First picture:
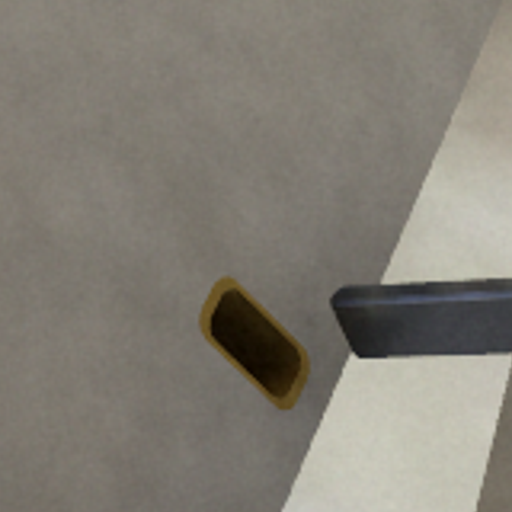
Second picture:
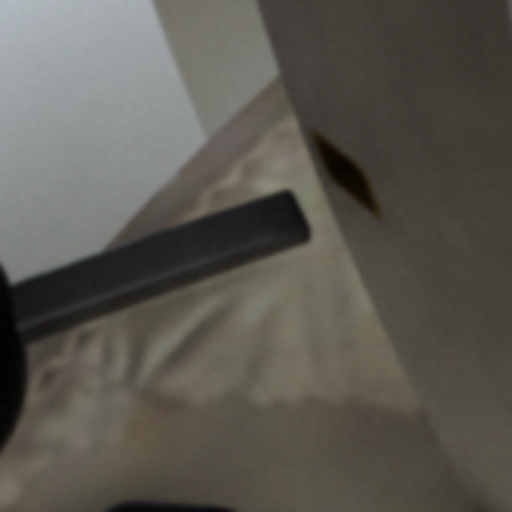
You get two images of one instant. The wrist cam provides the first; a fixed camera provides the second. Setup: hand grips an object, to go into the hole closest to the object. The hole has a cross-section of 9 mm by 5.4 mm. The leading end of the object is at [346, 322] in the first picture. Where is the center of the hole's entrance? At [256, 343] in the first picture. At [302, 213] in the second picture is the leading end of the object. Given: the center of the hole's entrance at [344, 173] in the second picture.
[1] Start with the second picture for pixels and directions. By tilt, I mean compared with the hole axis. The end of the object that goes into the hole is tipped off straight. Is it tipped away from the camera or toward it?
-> toward

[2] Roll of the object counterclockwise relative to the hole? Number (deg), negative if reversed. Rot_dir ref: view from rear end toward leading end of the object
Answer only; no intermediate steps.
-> -13

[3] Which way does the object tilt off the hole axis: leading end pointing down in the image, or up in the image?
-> down

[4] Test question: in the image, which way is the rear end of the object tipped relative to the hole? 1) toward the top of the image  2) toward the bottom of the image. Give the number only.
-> 1

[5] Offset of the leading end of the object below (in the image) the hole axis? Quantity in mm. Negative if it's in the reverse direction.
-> 0.9

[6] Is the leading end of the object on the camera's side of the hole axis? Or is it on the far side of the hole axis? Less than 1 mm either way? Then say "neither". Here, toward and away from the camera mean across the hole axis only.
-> far side

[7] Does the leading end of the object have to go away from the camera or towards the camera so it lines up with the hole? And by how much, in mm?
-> towards, 5.6 mm
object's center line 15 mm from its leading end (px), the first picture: [501, 315]
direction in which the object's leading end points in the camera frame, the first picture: [-0.88, 0.05, 0.47]
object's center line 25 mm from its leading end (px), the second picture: [64, 298]
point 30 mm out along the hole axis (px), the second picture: [81, 365]
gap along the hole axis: 4.3 mm
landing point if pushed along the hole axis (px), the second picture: [337, 190]
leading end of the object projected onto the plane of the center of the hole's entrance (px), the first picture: [306, 338]
